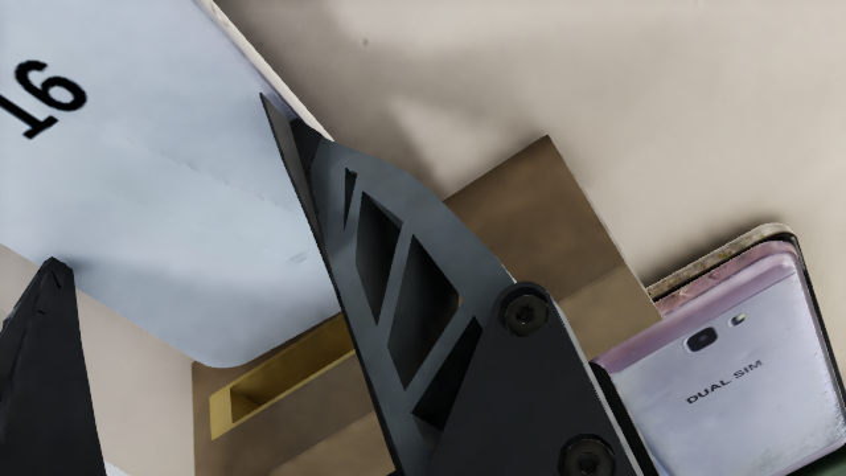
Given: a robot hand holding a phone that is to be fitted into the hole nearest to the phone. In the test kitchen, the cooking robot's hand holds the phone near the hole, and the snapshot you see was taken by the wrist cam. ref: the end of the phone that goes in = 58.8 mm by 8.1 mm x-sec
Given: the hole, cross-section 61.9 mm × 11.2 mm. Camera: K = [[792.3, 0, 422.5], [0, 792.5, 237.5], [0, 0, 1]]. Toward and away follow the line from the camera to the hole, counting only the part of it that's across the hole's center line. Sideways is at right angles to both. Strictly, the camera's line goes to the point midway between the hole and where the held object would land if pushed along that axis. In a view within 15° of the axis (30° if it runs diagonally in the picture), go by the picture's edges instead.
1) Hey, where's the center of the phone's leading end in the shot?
[319, 309]

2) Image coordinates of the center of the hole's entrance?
[330, 344]

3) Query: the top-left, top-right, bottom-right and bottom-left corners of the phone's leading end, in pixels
[231, 343], [406, 246], [414, 272], [234, 370]

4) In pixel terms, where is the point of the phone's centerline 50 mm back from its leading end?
[181, 197]

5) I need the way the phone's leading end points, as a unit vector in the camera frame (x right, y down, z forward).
[0.44, 0.50, 0.75]

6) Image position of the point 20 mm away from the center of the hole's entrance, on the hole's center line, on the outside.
[276, 304]

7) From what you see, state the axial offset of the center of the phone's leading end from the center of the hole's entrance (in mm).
5.3 mm

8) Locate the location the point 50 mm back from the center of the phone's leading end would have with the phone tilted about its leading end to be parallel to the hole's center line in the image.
[167, 189]

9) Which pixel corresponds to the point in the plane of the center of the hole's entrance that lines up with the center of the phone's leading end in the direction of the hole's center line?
[332, 319]

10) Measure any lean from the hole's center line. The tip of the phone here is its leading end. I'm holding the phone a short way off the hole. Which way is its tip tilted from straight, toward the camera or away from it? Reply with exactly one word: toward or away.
away

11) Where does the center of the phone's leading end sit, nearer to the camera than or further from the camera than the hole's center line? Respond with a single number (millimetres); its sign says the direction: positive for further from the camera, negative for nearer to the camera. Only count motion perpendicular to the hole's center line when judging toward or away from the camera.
4.7

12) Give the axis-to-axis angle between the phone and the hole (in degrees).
7°
